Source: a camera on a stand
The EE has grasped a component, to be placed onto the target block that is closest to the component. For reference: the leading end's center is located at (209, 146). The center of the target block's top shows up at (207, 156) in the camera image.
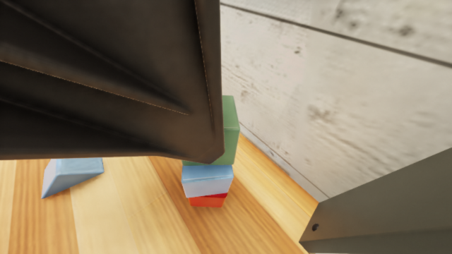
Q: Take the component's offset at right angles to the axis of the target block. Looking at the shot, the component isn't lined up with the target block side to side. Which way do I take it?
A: Left

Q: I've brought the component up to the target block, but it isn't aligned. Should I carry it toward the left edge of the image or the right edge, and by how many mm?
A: The left edge, 1.1 mm

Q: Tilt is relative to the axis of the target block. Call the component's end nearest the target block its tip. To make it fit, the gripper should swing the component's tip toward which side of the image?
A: Left

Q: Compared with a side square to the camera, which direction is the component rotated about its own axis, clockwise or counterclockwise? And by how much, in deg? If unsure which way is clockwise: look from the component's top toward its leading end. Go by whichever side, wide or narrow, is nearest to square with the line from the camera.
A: Clockwise, 4°

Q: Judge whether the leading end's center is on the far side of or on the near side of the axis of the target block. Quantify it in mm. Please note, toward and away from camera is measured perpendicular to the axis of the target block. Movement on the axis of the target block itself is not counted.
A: Far side, 6.3 mm

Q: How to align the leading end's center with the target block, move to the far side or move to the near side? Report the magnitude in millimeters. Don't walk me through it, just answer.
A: Near side, 6.3 mm

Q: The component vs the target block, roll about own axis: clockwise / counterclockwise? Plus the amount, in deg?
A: Clockwise, 5°

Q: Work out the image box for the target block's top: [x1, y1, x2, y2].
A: [180, 136, 234, 182]

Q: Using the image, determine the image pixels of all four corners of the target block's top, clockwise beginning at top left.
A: (184, 138), (226, 136), (234, 177), (180, 182)

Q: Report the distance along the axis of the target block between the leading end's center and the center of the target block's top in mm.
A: 1.9 mm

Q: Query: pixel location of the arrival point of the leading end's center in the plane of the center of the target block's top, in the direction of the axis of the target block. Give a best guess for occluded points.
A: (209, 147)

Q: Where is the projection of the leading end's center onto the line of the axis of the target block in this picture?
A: (207, 154)
